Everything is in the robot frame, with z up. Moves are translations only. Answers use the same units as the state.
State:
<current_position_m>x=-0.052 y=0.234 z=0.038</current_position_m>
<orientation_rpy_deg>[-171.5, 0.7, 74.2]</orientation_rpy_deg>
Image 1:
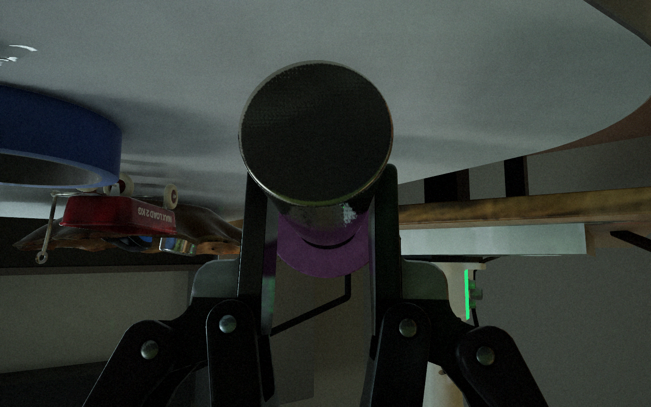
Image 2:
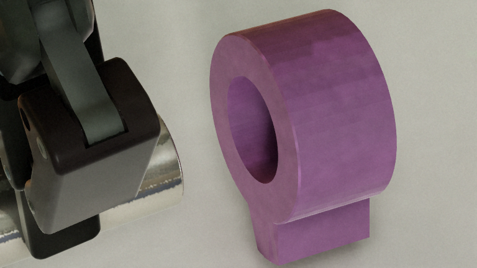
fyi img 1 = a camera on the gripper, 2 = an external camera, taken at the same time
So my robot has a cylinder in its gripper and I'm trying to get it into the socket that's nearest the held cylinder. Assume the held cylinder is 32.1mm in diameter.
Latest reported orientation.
[-171.5, 0.7, 74.2]
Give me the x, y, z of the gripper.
x=-0.052 y=0.234 z=0.038
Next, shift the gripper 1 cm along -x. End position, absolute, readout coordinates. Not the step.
x=-0.062 y=0.234 z=0.038
